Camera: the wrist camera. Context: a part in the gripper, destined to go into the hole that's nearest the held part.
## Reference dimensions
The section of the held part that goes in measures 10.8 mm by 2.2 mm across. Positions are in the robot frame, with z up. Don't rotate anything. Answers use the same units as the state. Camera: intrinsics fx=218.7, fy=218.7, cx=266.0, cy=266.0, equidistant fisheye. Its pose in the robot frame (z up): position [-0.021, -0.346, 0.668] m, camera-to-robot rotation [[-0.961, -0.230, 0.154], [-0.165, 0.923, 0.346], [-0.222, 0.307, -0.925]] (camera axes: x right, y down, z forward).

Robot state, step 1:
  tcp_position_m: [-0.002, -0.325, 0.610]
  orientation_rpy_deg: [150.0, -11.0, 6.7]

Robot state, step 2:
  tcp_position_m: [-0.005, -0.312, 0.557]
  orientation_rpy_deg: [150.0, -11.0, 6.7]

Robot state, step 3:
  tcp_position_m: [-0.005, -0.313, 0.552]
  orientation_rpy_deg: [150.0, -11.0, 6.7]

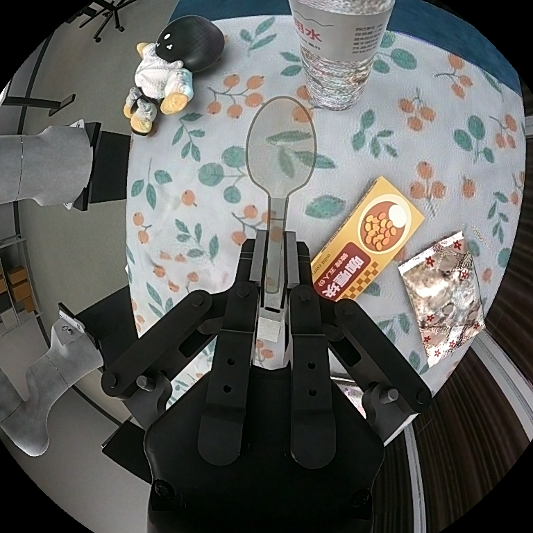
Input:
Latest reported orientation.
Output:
[150.0, -11.0, 6.7]
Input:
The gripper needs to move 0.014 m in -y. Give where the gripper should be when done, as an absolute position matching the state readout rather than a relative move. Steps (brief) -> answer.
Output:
Now at [-0.005, -0.313, 0.552]
Move by [0.000, -0.014, 0.000]
x: -0.005 + 0.000 = -0.005
y: -0.313 - 0.014 = -0.327
z: 0.552 + 0.000 = 0.552
Answer: [-0.005, -0.327, 0.552]
